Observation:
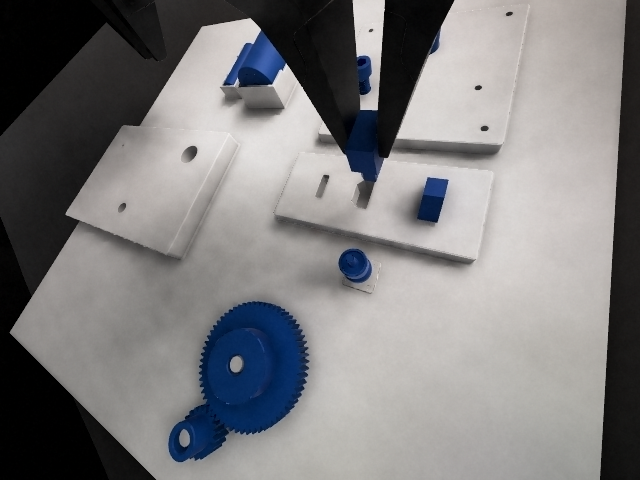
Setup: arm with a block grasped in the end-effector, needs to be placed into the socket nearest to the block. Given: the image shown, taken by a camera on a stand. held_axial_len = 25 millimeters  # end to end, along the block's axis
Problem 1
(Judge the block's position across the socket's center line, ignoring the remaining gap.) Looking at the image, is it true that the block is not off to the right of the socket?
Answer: No
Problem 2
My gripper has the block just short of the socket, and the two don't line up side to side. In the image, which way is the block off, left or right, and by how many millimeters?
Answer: Right, 8.5 mm
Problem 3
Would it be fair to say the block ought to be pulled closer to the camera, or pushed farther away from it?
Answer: pulled
